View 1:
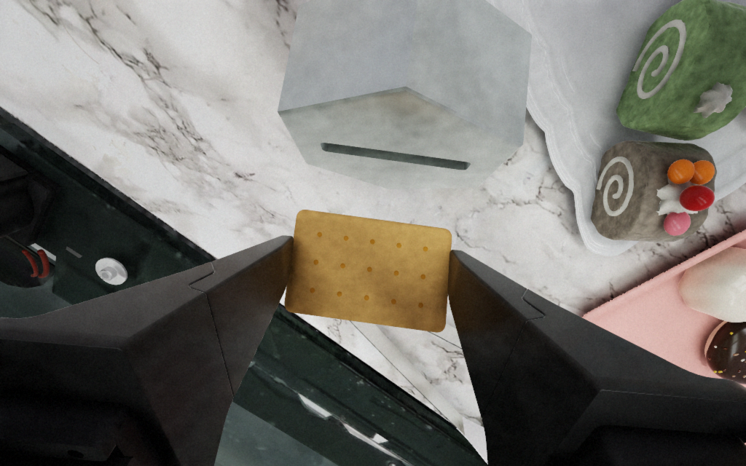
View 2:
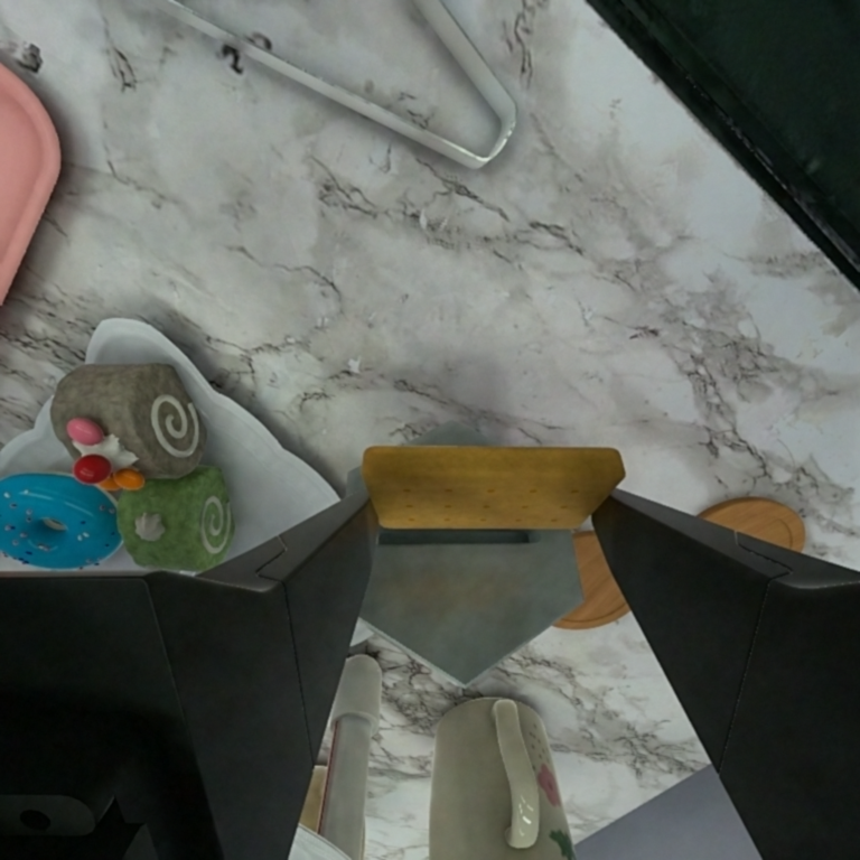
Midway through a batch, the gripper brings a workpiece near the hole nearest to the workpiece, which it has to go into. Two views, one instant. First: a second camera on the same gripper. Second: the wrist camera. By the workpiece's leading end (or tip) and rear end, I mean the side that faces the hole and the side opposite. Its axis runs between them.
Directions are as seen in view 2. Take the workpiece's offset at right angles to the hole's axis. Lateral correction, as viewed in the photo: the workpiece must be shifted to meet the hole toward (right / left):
Left
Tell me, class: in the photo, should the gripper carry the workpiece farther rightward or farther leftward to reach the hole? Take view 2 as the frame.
It should carry it farther leftward.
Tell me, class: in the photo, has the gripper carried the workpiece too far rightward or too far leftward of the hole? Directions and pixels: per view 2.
It has carried it too far rightward.
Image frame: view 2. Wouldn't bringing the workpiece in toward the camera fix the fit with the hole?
No
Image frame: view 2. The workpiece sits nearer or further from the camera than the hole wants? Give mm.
Nearer, 2.5 mm.
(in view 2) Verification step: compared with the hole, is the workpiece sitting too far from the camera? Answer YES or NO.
NO
